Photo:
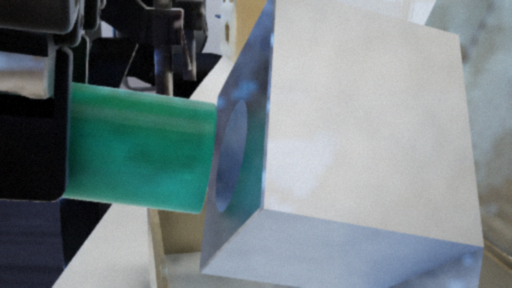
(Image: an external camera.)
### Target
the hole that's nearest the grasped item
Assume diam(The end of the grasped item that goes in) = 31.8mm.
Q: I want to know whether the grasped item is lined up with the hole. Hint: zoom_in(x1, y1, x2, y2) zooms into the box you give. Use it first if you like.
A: zoom_in(10, 20, 270, 280)
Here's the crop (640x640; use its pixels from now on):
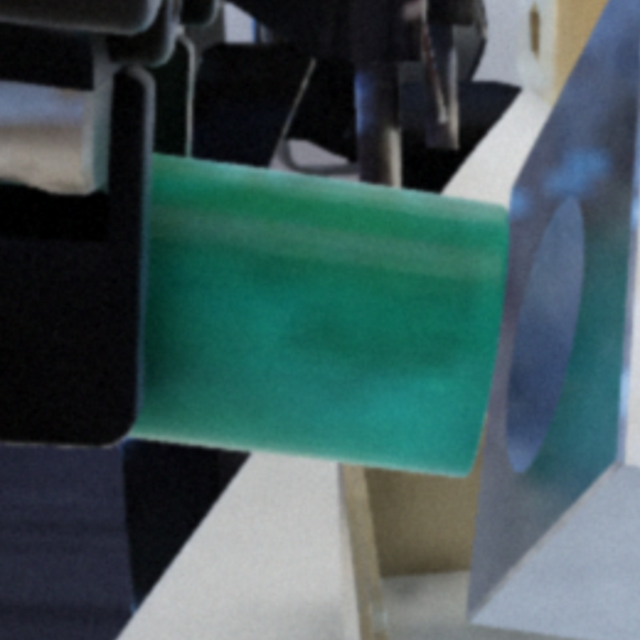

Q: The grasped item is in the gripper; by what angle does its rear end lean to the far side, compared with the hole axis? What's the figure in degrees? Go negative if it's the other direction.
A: 5

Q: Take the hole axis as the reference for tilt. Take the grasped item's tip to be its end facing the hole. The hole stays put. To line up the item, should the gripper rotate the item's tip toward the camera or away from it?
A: Rotate the tip 5° away from the camera.

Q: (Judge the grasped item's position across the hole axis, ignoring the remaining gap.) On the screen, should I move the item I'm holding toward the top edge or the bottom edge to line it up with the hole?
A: top

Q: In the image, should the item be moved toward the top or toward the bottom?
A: Top

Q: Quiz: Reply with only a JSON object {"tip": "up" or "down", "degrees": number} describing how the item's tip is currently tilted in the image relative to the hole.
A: {"tip": "up", "degrees": 3}

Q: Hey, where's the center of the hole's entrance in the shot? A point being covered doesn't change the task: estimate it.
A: [542, 334]

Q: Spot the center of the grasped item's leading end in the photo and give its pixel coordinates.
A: [486, 341]

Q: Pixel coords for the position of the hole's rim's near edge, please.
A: [574, 339]

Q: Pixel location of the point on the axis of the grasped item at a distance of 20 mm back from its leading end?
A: [312, 316]

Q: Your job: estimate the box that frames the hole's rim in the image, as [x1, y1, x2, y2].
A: [505, 198, 584, 472]

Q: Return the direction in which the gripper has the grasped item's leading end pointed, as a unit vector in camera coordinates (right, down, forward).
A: [0.98, 0.14, 0.16]

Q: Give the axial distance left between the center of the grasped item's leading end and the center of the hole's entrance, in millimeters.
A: 6.5

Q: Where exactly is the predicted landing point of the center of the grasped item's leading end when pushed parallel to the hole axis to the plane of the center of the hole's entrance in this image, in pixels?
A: [541, 351]

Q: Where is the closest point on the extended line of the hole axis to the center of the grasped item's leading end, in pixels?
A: [488, 323]

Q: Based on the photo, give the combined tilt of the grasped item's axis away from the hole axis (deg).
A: 6
